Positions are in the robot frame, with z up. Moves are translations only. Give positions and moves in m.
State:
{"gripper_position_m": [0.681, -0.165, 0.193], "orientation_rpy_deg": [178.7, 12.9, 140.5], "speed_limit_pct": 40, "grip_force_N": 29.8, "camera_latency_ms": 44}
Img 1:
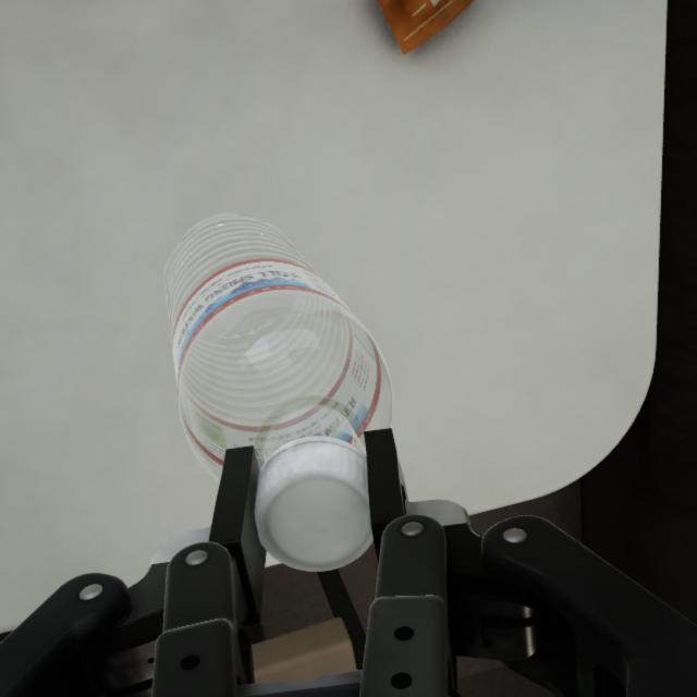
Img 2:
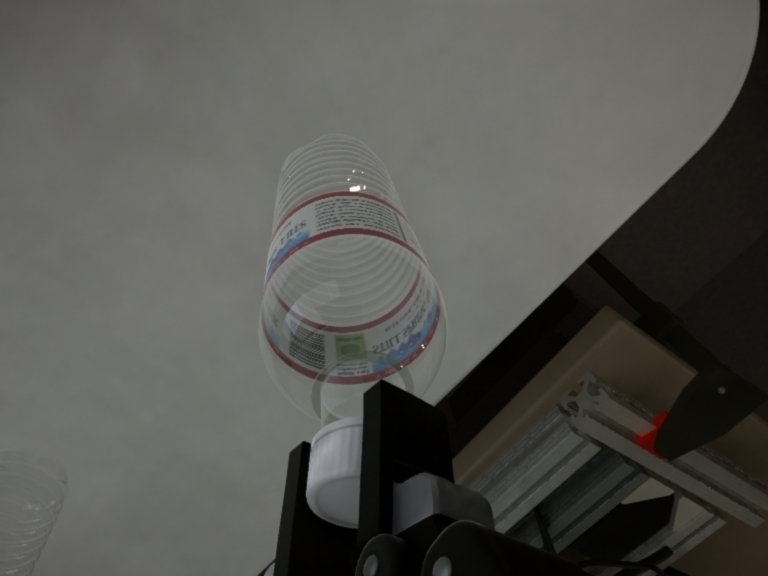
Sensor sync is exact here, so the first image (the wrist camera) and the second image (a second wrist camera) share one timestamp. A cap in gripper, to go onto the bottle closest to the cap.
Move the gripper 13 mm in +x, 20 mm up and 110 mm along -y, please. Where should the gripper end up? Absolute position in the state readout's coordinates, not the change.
[0.694, -0.275, 0.213]
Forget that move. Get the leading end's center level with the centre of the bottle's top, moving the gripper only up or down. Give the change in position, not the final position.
[0.000, 0.000, -0.018]
